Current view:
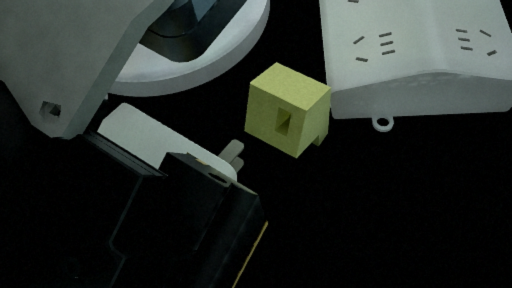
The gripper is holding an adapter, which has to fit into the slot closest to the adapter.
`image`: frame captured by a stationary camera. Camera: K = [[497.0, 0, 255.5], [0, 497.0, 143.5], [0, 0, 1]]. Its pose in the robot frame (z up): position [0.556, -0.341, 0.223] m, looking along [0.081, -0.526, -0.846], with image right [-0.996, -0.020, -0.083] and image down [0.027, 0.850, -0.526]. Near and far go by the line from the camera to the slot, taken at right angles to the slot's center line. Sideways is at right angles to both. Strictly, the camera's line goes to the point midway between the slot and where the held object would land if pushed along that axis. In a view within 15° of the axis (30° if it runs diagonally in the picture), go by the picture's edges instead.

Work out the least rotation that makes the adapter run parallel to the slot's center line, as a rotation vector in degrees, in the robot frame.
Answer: [10, -6, 0]

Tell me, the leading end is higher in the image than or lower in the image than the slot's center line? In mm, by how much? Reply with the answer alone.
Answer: Higher, 4 mm

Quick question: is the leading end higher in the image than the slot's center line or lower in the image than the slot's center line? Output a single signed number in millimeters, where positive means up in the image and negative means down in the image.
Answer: 4

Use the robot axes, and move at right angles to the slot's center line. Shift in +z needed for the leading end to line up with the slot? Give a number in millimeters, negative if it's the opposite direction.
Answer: 0

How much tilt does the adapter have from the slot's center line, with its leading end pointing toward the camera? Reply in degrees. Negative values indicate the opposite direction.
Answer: 10

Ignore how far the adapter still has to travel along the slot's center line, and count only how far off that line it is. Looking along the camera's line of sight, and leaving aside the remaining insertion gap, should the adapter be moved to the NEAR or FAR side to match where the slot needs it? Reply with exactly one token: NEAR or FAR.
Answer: NEAR

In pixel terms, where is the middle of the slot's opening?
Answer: (282, 122)

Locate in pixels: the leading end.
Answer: (239, 150)

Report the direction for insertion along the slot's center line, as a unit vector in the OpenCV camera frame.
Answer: [0.56, -0.51, 0.66]

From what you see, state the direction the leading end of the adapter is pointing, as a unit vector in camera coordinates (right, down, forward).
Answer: [0.56, -0.65, 0.51]

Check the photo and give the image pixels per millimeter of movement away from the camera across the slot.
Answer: 1.4

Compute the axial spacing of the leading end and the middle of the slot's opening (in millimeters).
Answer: 30 mm

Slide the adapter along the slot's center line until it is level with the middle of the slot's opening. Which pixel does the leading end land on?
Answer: (275, 118)
